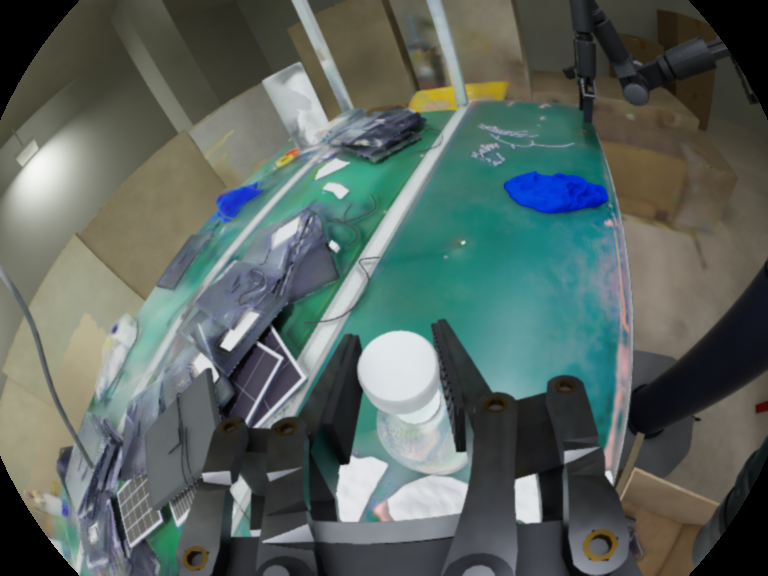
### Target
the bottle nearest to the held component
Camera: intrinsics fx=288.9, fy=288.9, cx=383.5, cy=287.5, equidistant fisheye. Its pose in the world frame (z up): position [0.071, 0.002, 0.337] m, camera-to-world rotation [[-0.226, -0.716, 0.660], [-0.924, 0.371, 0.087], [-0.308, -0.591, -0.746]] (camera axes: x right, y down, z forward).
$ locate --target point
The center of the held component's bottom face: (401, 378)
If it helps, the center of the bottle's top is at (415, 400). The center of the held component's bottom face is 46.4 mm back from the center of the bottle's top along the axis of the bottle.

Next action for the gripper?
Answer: Swing the held component's tail end 8° to the left, pivoting on its lower end. Move the held component 3 mm to the left and 2 mm toward the top of the picture. Then push it straight on.
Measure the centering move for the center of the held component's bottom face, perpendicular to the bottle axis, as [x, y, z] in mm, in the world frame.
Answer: [3.0, 2.5, 0.0]
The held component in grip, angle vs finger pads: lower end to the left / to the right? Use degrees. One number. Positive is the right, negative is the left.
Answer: 0
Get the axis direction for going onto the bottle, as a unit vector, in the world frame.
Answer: [0.00, 0.00, -1.00]
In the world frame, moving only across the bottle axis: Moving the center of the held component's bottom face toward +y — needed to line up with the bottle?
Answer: Yes
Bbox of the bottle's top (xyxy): [392, 377, 440, 423]
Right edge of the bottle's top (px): (440, 397)
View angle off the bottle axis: 20°
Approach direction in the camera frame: [0.31, 0.59, 0.75]
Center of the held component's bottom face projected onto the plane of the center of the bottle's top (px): (421, 403)
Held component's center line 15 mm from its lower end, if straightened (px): (392, 367)
